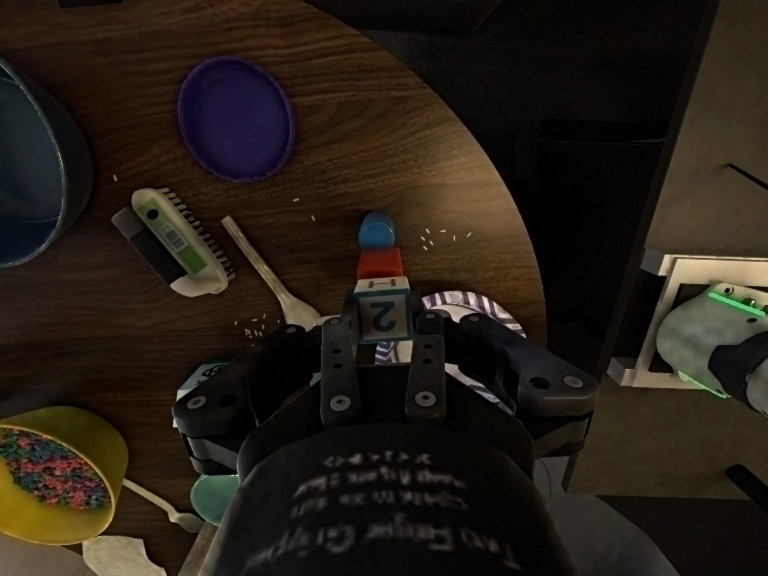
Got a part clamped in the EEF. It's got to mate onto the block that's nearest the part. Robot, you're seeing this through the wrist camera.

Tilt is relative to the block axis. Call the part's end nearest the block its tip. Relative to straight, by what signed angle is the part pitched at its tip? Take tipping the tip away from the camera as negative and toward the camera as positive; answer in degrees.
-5.7°
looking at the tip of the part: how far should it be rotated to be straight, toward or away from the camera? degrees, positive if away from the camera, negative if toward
-5.7°
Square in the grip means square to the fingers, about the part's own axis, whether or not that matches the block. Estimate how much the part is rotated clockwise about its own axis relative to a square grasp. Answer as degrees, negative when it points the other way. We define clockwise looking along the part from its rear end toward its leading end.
-1.4
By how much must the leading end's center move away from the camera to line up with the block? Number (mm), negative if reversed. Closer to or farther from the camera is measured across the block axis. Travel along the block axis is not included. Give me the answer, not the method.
-2.7
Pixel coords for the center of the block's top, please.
(380, 291)
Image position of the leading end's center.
(384, 300)
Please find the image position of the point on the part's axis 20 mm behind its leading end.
(384, 311)
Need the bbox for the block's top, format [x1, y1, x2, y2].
[356, 268, 404, 313]
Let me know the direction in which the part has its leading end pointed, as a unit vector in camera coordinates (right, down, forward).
[0.00, -0.26, 0.97]
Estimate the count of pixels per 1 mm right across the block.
1.5
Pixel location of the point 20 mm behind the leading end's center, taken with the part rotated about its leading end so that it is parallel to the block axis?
(384, 314)
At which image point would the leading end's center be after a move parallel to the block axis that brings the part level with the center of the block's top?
(384, 295)
